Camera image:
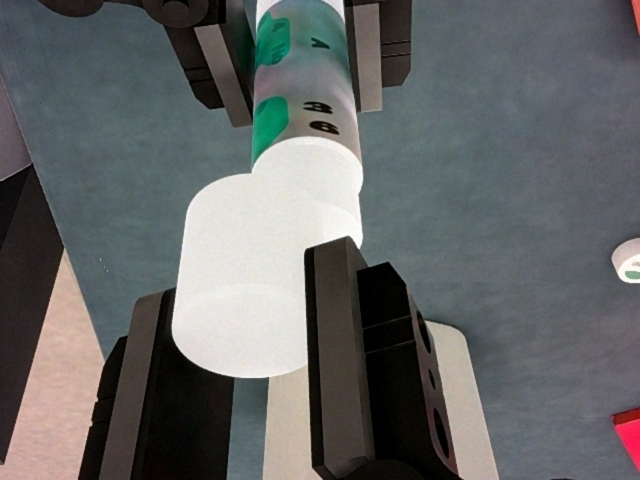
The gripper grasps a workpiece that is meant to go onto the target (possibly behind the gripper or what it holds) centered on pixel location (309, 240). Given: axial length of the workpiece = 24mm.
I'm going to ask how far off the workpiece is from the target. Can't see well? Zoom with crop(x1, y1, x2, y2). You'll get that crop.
crop(30, 0, 400, 370)
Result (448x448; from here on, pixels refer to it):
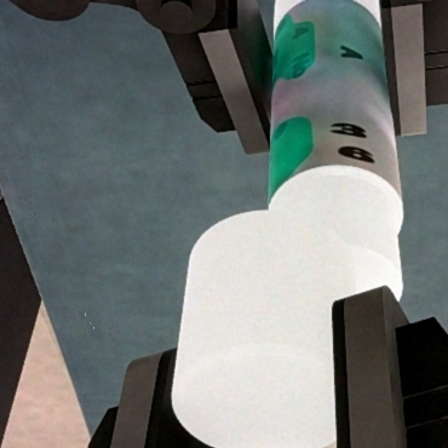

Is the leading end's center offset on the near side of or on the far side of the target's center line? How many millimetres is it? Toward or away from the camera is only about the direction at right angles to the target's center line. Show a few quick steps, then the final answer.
Leading end at (272, 270), target at (338, 291)
Gap along the axis ≈ 6.7 mm
Pushed straight on, it lands at (274, 238)
Its miss has a component of 52.9 px to the near side
Scale that way ≈ 4.61 px/mm
Offset = 52.9 / 4.61 = 11.5 mm
Answer: 11.5 mm to the near side

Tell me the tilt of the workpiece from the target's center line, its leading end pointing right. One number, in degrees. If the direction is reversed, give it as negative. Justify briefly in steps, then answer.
Leading end at (272, 270)
20 mm back along its center line: (268, 384)
If it were straight, that would be at (268, 383)
The difference has a component of 0.4 px left
At about 7.92 px/mm, that's 0.4 / 7.92 = 0.1 mm
Its rear end leans asin(0.1 / 20) = 0° that way
Answer: 0

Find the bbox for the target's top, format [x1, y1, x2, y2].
[274, 245, 402, 332]

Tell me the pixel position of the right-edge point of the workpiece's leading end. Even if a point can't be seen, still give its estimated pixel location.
(355, 271)

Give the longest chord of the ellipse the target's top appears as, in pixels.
129

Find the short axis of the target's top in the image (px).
87

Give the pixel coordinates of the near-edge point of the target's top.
(340, 244)

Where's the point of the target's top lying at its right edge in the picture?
(403, 291)

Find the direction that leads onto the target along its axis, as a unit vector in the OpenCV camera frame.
[-0.03, -0.73, 0.68]

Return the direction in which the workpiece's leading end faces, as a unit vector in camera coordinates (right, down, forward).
[-0.03, -0.73, 0.68]

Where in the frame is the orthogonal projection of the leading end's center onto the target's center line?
(339, 323)
